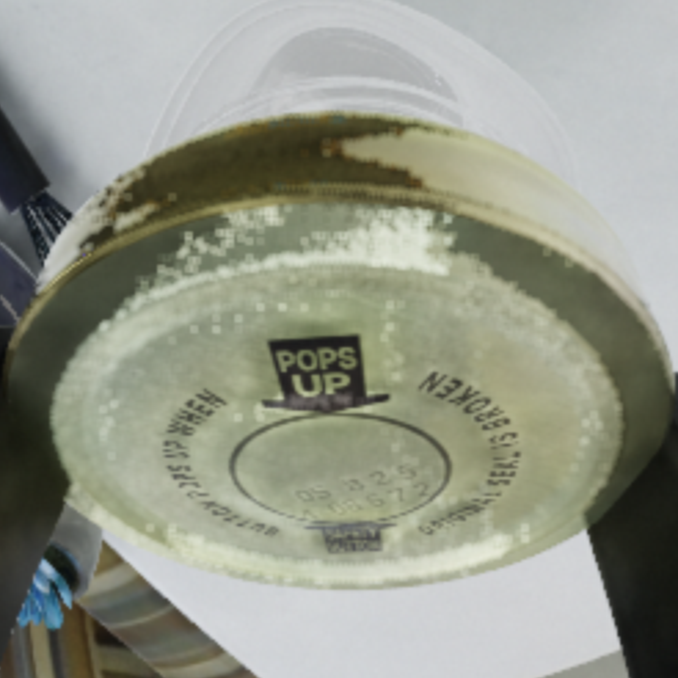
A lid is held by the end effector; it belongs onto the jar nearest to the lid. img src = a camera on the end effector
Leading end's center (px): (338, 393)
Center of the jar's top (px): (351, 335)
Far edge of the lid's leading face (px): (335, 525)
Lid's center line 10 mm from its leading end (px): (336, 475)
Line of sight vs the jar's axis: 28°
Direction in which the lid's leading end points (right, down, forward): [0.08, -0.80, 0.60]
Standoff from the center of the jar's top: 13 mm
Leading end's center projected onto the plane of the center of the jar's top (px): (340, 335)
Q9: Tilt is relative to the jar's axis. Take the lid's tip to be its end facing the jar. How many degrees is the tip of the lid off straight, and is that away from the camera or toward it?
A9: 19°, toward the camera
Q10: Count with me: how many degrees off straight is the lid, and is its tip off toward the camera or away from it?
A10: 19 degrees, toward the camera.
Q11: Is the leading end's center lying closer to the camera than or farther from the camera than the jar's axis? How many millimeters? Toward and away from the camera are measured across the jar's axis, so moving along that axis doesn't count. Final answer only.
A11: 0 mm
